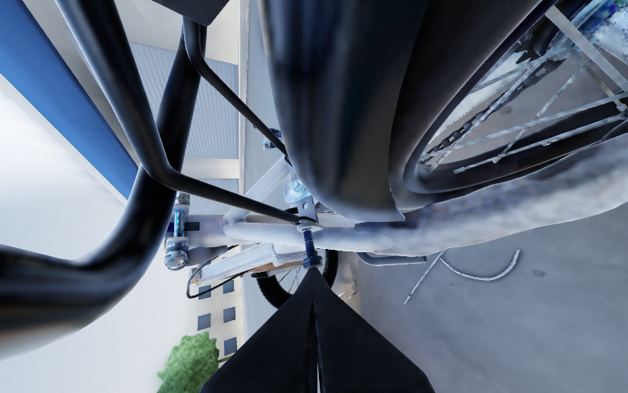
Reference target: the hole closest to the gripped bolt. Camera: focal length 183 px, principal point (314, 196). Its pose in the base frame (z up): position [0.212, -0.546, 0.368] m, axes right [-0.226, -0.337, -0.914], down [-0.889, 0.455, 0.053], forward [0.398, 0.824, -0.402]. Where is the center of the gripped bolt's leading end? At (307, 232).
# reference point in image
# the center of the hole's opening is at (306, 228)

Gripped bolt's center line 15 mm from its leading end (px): (311, 255)
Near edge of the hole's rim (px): (306, 227)
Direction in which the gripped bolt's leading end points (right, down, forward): [-0.19, -0.83, 0.53]
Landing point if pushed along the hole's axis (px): (306, 228)
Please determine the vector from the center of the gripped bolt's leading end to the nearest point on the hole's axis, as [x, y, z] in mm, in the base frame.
[0.0, 0.3, -0.4]
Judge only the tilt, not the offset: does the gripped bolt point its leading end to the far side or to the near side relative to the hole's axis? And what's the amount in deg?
Hard to tell from this view: probably between 4° to the far side and 32° to the far side. A closer look or another angle would help.
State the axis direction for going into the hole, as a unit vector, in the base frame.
[1.00, 0.00, -0.02]
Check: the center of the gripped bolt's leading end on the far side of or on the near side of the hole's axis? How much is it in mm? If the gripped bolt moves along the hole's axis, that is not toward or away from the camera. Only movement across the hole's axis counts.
Can't tell exactly from this view: somewhere between 10.0 mm to the near side and 1.0 mm to the far side. A closer look or another angle would help.
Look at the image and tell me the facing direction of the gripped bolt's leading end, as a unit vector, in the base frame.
[0.99, 0.13, -0.08]
